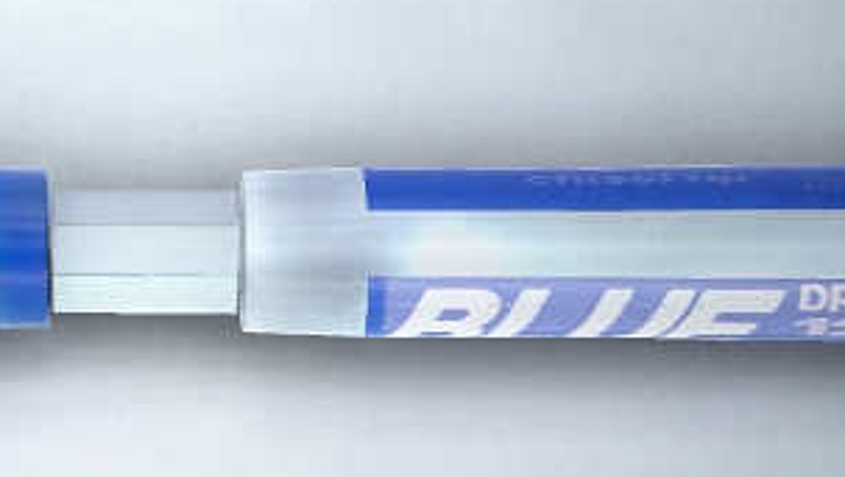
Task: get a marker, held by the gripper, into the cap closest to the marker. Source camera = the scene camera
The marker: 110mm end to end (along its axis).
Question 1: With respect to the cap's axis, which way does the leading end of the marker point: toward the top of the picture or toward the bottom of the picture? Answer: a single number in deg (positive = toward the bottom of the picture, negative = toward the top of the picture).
0
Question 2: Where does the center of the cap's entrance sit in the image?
[47, 247]
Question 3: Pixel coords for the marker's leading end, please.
[54, 251]
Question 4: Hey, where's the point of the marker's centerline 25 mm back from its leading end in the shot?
[304, 252]
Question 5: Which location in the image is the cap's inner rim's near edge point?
[46, 247]
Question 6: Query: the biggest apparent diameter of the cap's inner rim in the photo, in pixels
142 px
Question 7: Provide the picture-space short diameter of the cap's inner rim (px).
2 px
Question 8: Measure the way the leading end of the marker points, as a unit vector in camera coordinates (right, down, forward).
[-1.00, 0.00, 0.04]
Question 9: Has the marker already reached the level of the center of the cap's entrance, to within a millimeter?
Yes
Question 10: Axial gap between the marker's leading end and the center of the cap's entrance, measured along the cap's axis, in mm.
0.7 mm
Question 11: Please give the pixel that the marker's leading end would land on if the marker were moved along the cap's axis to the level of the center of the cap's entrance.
[47, 251]
